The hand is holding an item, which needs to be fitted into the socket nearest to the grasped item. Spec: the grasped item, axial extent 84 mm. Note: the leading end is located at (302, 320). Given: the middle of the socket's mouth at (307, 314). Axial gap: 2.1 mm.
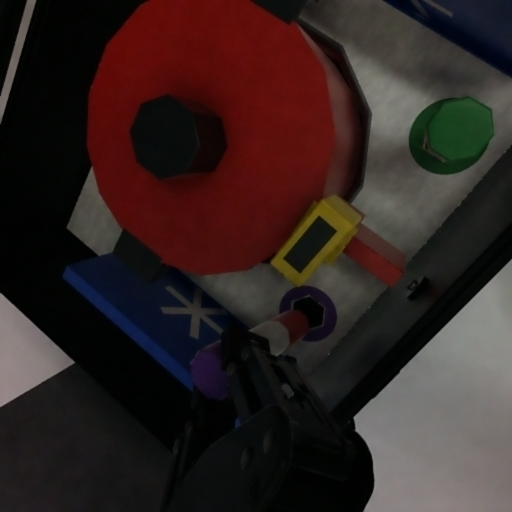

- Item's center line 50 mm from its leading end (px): (255, 347)
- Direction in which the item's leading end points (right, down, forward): [0.52, -0.11, 0.85]
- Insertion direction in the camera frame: [0.37, -0.22, 0.90]
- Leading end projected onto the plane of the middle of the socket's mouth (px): (303, 318)
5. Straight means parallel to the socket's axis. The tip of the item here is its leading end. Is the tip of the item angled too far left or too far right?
Too far right
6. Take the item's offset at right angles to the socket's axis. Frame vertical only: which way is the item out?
Toward the bottom
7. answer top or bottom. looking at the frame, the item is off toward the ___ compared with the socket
bottom
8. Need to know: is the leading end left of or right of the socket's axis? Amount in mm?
Left, 2.1 mm
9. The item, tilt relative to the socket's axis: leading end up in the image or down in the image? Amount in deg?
Down, 5°
